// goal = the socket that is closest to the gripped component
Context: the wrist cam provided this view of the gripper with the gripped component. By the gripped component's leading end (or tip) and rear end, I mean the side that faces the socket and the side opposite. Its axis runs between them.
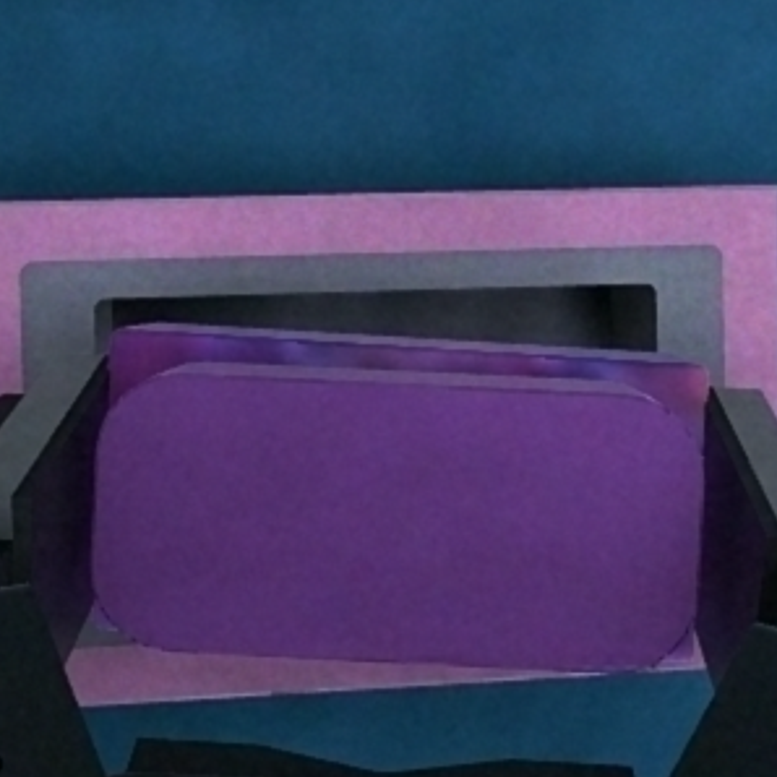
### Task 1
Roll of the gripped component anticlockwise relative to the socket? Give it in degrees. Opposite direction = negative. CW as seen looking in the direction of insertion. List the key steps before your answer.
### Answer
Across its leading end, its midline runs from (142, 453) to (668, 485)
Matched to the socket, that would run from (142, 475) to (668, 462)
So it's rolled about 5° clockwise
Final answer: -5

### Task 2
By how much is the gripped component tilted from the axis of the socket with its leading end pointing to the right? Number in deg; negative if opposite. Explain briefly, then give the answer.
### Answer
Leading end at (405, 469)
30 mm back along its center line: (404, 512)
If it were straight, that would be at (440, 525)
The difference has a component of 35.8 px to the left
At about 10.37 px/mm, that's 35.8 / 10.37 = 3.5 mm
Its rear end leans asin(3.5 / 30) = 7° that way, so its leading end points to the right
Final answer: 7

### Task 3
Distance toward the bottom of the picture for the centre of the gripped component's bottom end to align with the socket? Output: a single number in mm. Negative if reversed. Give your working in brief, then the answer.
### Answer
Leading end at (405, 469), socket at (384, 442)
Gap along the axis ≈ 4.8 mm
Pushed straight in, it lands at (400, 461)
Its miss has a component of 19.6 px toward the bottom of the picture
Scale that way ≈ 8.31 px/mm
Offset = 19.6 / 8.31 = 2.4 mm
Final answer: -2.4
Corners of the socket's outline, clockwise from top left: (93, 298), (656, 282), (662, 578), (102, 608)
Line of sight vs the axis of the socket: 11 degrees
